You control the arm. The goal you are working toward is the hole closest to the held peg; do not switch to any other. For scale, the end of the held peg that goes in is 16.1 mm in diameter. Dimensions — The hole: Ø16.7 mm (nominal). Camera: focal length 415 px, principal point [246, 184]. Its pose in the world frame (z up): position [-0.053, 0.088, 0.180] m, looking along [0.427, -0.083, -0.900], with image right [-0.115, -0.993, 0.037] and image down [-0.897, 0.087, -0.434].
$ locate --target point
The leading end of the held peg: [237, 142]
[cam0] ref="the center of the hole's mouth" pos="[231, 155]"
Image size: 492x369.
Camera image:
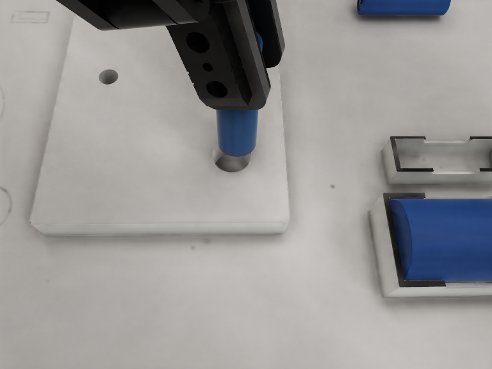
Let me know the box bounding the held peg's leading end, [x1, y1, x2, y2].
[217, 128, 256, 157]
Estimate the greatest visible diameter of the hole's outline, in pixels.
38 px
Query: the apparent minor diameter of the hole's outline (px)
33 px
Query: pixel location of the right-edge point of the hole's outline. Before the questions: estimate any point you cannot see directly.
[250, 155]
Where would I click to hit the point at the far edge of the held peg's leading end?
[237, 128]
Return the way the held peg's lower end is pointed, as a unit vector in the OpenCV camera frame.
[-0.01, 0.57, 0.82]
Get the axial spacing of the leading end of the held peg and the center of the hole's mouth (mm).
12.4 mm
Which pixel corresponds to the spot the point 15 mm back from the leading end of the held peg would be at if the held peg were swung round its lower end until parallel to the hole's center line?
[237, 121]
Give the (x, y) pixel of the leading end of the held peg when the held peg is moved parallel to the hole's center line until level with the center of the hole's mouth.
[236, 157]
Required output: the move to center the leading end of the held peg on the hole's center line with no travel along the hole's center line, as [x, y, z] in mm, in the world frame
[1.2, 2.0, 0.0]
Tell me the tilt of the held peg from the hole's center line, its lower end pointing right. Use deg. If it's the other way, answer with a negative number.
+2
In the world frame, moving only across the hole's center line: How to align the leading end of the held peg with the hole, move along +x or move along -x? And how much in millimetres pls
+x, 1.2 mm
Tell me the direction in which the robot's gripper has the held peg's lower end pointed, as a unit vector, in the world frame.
[-0.16, -0.01, -0.99]
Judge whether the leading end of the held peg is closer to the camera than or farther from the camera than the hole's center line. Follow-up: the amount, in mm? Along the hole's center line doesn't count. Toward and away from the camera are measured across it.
closer, 0.9 mm
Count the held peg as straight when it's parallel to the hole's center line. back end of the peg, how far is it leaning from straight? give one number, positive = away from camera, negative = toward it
+9°
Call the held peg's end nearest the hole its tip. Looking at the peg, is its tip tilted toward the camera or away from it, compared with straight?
toward
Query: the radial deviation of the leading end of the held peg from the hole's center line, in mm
2.3 mm
